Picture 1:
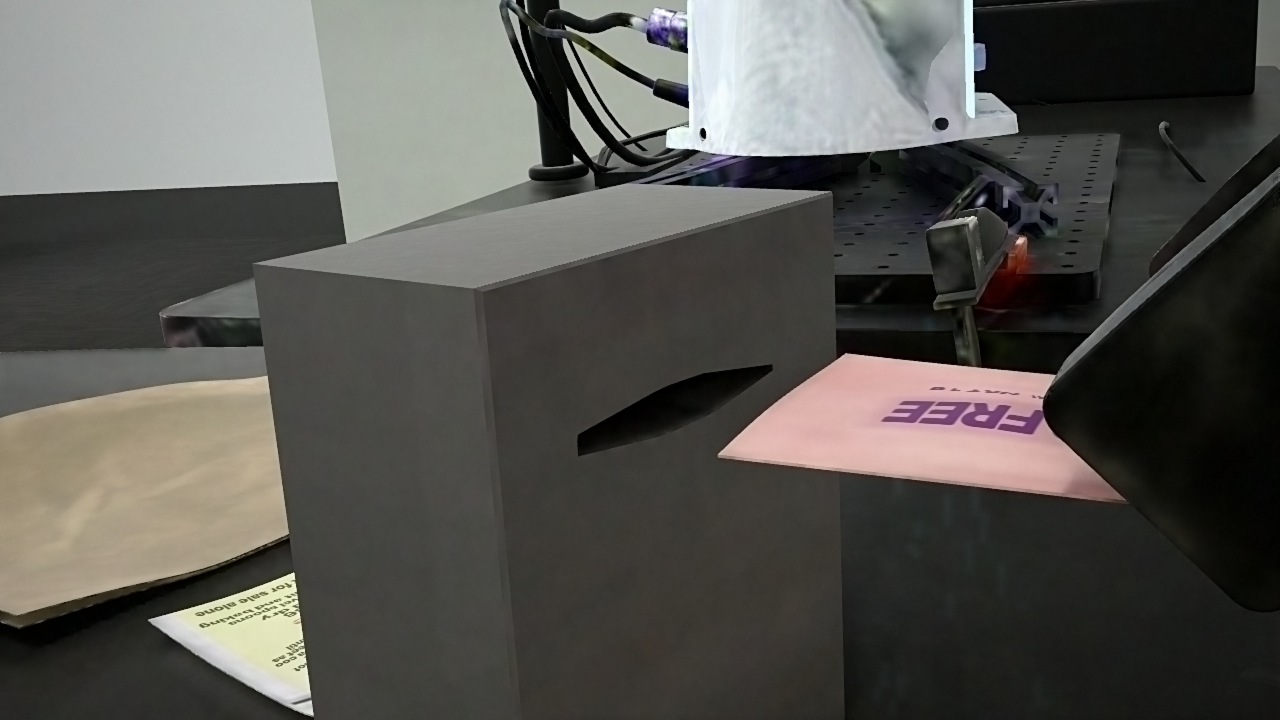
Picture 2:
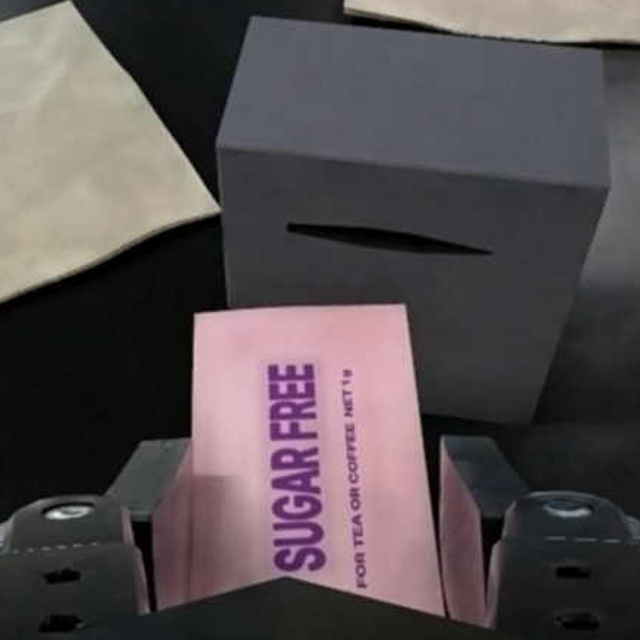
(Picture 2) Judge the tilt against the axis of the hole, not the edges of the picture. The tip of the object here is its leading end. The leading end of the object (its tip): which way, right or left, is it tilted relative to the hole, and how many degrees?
Left, 11°

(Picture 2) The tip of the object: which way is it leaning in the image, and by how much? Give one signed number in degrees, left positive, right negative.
11°

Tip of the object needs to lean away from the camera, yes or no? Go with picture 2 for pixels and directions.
Yes

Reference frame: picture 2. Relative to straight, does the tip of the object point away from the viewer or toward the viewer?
toward

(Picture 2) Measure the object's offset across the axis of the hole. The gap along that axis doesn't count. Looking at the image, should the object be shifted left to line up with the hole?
No

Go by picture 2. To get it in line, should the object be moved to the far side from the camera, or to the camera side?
To the far side from the camera, 7 mm.

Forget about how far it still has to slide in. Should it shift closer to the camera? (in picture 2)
No

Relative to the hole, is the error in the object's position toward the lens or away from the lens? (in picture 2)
Toward the lens
